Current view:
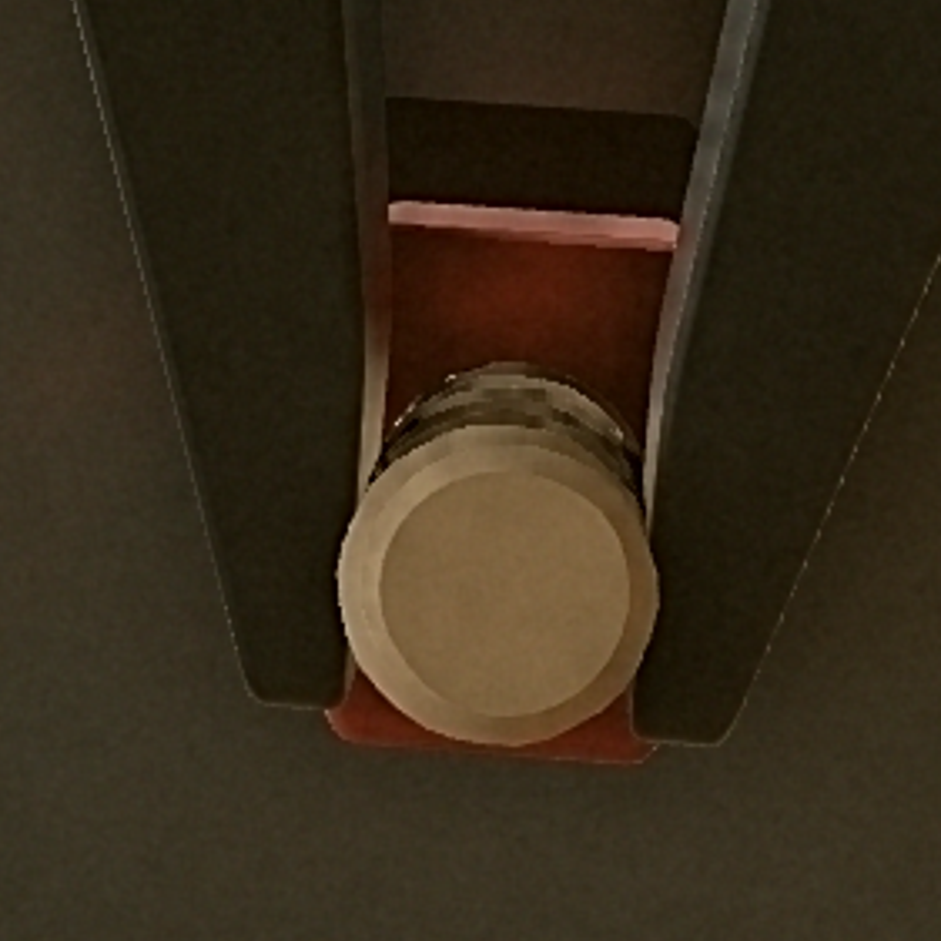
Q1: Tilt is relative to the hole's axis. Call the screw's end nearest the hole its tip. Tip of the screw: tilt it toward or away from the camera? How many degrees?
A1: Toward, 10°
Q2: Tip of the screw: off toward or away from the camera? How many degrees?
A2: Away, 10°
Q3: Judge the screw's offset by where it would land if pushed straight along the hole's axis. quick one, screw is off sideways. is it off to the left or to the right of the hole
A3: to the right
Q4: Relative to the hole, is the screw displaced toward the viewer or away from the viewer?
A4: Away from the viewer
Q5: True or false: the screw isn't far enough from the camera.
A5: False
